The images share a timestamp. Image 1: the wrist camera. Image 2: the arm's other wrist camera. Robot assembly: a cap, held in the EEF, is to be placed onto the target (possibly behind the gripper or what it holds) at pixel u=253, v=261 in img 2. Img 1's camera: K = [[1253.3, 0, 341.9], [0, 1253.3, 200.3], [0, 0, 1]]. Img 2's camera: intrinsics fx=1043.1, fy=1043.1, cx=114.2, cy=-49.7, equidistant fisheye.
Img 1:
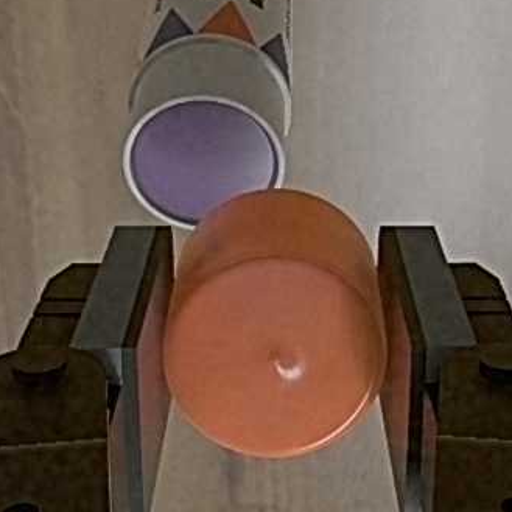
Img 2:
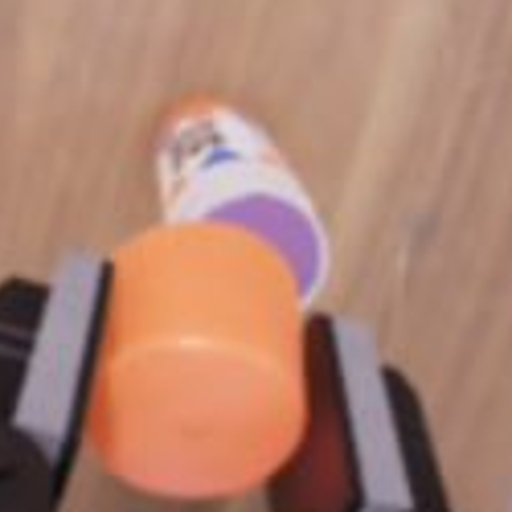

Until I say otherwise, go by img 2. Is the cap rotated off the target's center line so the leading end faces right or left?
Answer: right
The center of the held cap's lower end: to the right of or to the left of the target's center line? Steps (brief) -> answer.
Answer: Leading end at (197, 303), target at (253, 261)
Gap along the axis ≈ 29.5 mm
Pushed straight on, it lands at (185, 243)
Its miss has a component of 59.5 px left
Scale that way ≈ 6.16 px/mm
Offset = 59.5 / 6.16 = 9.7 mm
Answer: left
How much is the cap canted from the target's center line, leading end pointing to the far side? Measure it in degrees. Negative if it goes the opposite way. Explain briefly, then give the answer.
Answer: Leading end at (197, 303)
20 mm back along its center line: (193, 399)
If it were straight, that would be at (208, 359)
The difference has a component of 37.4 px to the far side
At about 7.56 px/mm, that's 37.4 / 7.56 = 4.9 mm
Its rear end leans asin(4.9 / 20) = 14° that way, so its leading end points to the near side
Answer: -14
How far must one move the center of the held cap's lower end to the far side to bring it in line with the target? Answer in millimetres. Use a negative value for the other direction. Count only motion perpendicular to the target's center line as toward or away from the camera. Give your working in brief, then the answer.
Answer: Img 2: leading end at (197, 303), target at (253, 261)
Img 1: leading end at (277, 284), target at (204, 165)
Let g be the gap along the axis, d the offset away from img 2's camera, and s the offset to the right in img 2
s ≈ -9.7 mm
In img 2 it looks 2.6 mm out along the axis: 0.32 g + 0.94 d + 0.08 s = 2.6
In img 1 it looks 14.8 mm out along the axis: 0.54 g - 0.65 d + 0.53 s = 14.8
Solving: g = 29.3 mm, d = -6.4 mm
Answer: +6.4
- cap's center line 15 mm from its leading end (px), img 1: (275, 327)
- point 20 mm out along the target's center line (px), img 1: (195, 241)
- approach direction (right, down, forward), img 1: [-0.03, -0.56, 0.83]
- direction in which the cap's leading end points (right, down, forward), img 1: [-0.04, -0.29, 0.96]
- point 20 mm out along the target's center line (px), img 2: (269, 301)
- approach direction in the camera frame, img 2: [0.01, 0.00, 1.00]
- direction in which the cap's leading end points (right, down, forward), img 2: [0.09, -0.29, 0.95]
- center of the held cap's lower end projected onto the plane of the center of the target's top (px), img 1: (279, 167)
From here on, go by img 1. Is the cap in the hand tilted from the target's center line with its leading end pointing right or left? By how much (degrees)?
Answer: right, 1°
